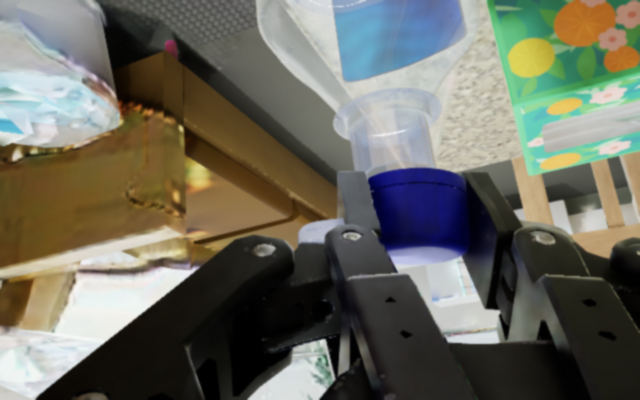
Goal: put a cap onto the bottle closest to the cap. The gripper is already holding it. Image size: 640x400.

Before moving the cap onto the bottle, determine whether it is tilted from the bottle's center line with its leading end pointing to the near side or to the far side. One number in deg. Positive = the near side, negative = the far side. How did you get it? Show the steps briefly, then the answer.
If it were straight, the cap would be seen about 70° from end-on
It's seen about 71° from end-on
Its tail end leans 71 - 70 = 1° to the far side, so its leading end points to the near side
So: 1

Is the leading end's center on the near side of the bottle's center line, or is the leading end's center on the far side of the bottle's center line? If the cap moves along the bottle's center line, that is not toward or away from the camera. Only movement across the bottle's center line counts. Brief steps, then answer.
Leading end at (412, 185), bottle at (396, 175)
Gap along the axis ≈ 4.6 mm
Pushed straight on, it lands at (410, 170)
Its miss has a component of 2.8 px to the near side
Scale that way ≈ 1.27 px/mm
Offset = 2.8 / 1.27 = 2.2 mm
So: Near side

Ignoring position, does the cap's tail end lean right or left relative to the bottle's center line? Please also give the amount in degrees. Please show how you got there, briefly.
Leading end at (412, 185)
20 mm back along its center line: (415, 254)
If it were straight, that would be at (424, 253)
The difference has a component of 9.0 px left
At about 3.72 px/mm, that's 9.0 / 3.72 = 2.4 mm
Its tail end leans asin(2.4 / 20) = 7° that way, so its leading end points right
So: 7° left
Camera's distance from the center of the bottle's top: 17.2 cm
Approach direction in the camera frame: [-0.11, -0.93, 0.34]
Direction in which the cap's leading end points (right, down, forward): [0.01, -0.95, 0.30]
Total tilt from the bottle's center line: 7°
